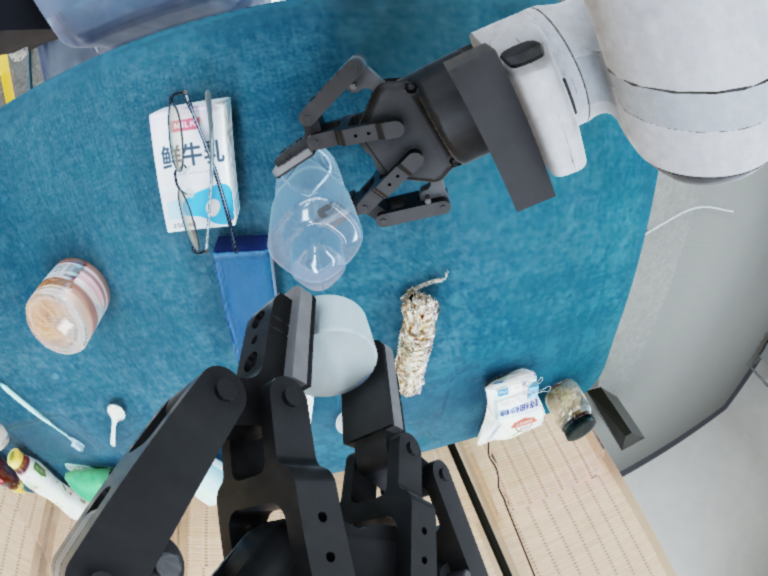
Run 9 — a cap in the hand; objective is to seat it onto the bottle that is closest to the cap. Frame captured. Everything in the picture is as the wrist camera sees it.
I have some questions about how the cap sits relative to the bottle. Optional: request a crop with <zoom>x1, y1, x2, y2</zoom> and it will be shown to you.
<zoom>230, 180, 470, 420</zoom>
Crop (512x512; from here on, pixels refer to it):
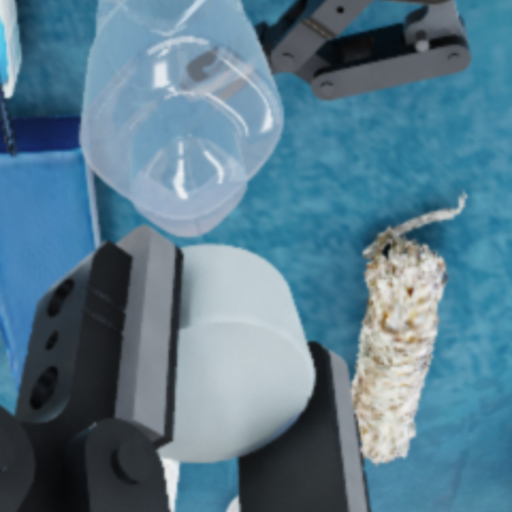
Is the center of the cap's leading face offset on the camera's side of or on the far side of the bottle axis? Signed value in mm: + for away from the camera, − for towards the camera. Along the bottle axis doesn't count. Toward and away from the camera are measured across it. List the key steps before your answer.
Leading end at [200, 323], bottle at [189, 188]
Gap along the axis ≈ 58.0 mm
Pushed straight on, it lands at [177, 163]
Its miss has a component of 27.2 px towards the camera
Scale that way ≈ 3.64 px/mm
Offset = 27.2 / 3.64 = 7.5 mm
=> -7.5
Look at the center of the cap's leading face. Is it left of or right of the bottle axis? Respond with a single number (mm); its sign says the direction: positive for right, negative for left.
-2.0
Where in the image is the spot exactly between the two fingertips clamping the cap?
[211, 347]
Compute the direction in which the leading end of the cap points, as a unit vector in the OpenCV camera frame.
[-0.24, -0.57, 0.79]
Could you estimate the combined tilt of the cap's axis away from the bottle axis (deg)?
1 degree
